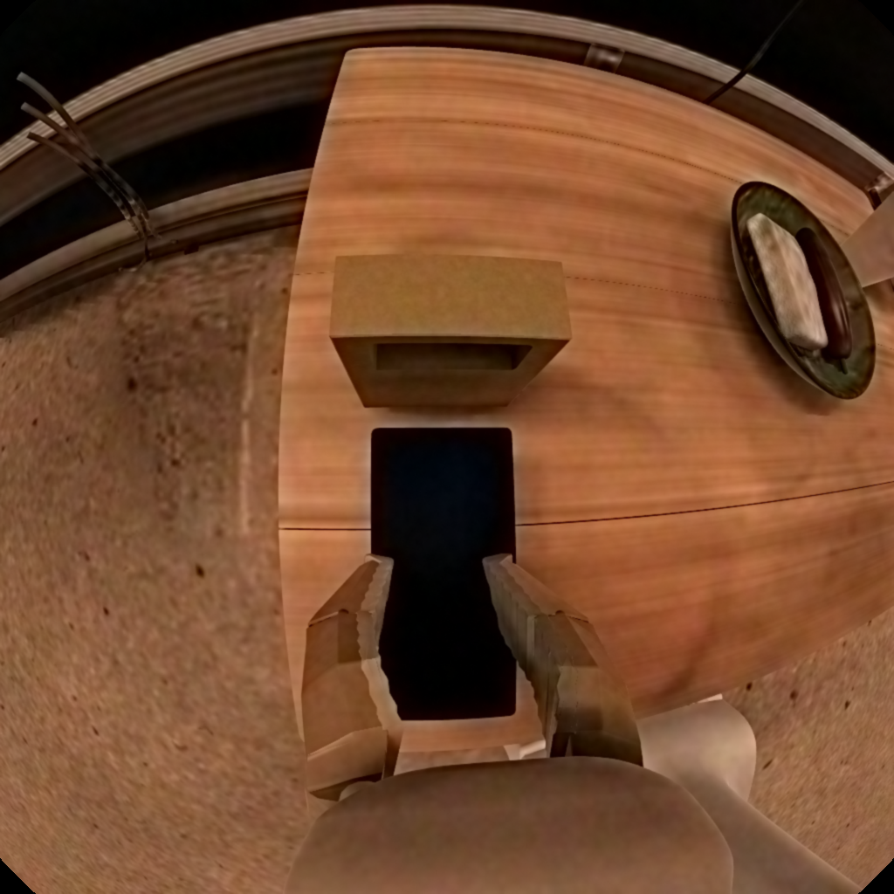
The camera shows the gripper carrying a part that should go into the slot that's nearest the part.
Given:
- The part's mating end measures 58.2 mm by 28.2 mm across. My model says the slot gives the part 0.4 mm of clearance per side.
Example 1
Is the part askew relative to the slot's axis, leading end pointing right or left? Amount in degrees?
0°
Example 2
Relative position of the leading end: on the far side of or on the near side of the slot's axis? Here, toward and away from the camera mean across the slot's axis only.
Far side
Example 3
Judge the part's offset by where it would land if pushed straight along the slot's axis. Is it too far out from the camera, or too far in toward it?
Too far out from the camera, 29 mm.
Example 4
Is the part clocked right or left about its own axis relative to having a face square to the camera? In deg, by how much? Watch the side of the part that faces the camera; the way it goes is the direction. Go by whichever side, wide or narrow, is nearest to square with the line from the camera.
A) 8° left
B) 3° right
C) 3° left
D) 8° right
B
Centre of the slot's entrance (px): (448,357)
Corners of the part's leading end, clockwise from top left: (371,426), (511,426), (499,437), (378,437)
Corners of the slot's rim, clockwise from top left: (366,343), (534,345), (515,370), (373,370)
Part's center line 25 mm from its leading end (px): (441,489)
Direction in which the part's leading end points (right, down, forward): [-0.02, -0.99, 0.14]
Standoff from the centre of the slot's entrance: 24 mm
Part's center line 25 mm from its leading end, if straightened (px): (442,489)
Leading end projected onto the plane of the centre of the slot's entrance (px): (439,379)
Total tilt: 1°
